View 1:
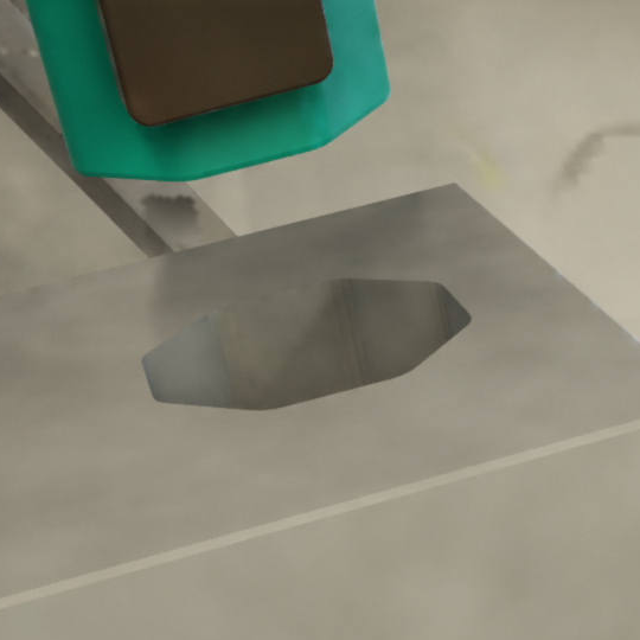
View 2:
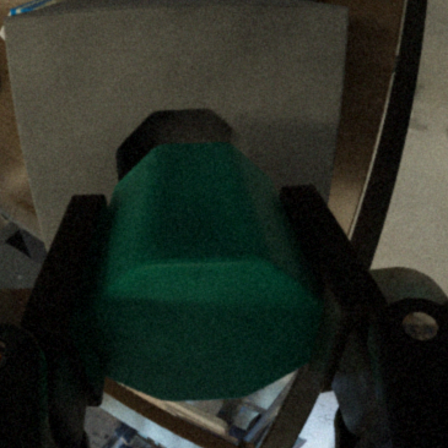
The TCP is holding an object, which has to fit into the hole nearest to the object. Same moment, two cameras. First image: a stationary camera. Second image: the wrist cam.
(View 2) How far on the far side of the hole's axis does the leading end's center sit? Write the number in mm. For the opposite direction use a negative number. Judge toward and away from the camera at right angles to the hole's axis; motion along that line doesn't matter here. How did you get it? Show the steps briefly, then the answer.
View 2: leading end at (194, 213), hole at (182, 170)
View 1: leading end at (226, 118), hole at (304, 338)
Let g be the gap along the axis, d the offset away from view 2's camera, and s the offset to the right in view 2
s ≈ 0.6 mm
In view 2 it looks 10.6 mm out along the axis: 0.46 g + 0.89 d = 10.6
In view 1 it looks 27.0 mm out along the axis: 0.94 g + 0.09 d + 0.33 s = 27.0
Solving: g = 28.8 mm, d = -3.0 mm
Final answer: -3.0
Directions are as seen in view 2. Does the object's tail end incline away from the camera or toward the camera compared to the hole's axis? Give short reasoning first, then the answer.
If it were straight, the object would be seen about 34° from end-on
It's seen about 33° from end-on
Its tail end leans 34 - 33 = 1° toward the camera, so its leading end points away from the camera
Final answer: Toward
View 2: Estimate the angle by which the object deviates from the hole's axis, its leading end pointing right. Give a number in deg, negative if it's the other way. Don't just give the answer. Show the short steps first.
Leading end at (194, 213)
30 mm back along its center line: (201, 303)
If it were straight, that would be at (216, 304)
The difference has a component of 14.7 px left
At about 5.72 px/mm, that's 14.7 / 5.72 = 2.6 mm
Its tail end leans asin(2.6 / 30) = 5° that way, so its leading end points right
Final answer: 5
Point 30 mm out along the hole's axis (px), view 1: (250, 101)
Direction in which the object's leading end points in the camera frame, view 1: [0.16, 0.85, 0.50]
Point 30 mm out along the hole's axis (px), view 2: (195, 227)
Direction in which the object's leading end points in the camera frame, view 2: [-0.08, -0.35, 0.93]
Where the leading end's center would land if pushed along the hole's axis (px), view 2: (182, 161)
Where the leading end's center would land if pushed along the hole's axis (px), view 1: (279, 345)
